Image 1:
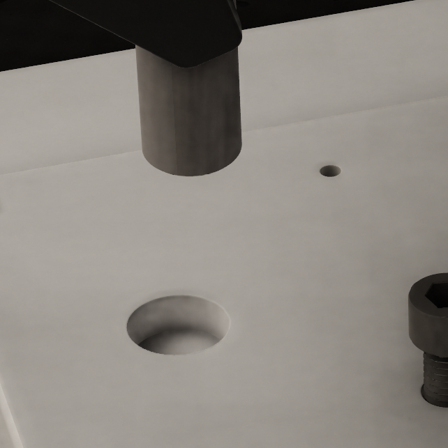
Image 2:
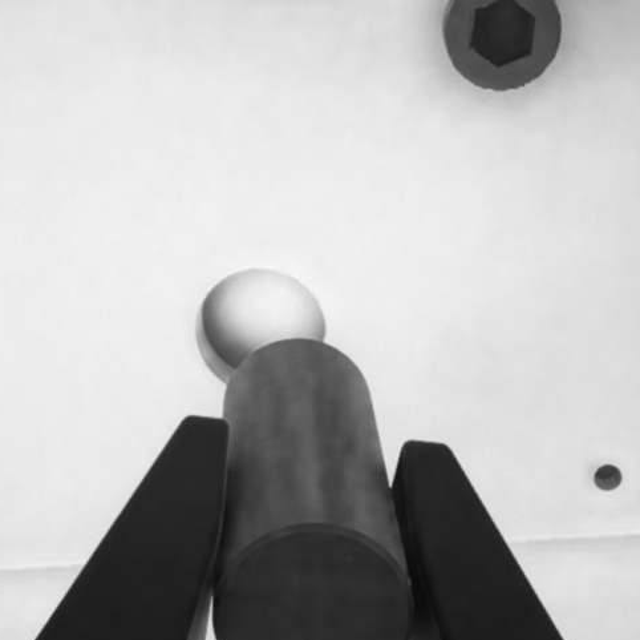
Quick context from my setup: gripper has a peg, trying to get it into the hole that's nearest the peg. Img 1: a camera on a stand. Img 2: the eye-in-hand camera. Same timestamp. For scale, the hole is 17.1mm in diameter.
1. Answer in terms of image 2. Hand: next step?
Tilt the peg's tail end 4.5° left, pivoting on its leading end. Move the peg 6.1 mm left and 4.4 mm away from the camera. Then push it straight in.
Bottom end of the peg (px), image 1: [192, 148]
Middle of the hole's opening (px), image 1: [178, 324]
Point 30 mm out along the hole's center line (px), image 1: [169, 175]
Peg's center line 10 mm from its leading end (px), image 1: [189, 98]
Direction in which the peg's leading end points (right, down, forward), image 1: [0.06, 0.78, 0.62]
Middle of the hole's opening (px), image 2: [260, 332]
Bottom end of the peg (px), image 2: [297, 408]
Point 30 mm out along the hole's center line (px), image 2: [241, 406]
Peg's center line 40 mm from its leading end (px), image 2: [309, 568]
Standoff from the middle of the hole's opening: 39.2 mm
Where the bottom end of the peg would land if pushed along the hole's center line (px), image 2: [313, 310]
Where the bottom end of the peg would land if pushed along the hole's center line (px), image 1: [202, 344]

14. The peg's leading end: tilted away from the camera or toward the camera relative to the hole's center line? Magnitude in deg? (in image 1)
Away, 4.5°

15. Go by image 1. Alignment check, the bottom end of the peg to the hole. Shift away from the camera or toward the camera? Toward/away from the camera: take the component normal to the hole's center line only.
Away

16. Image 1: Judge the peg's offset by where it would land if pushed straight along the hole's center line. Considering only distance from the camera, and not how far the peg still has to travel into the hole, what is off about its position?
It is too close to the camera
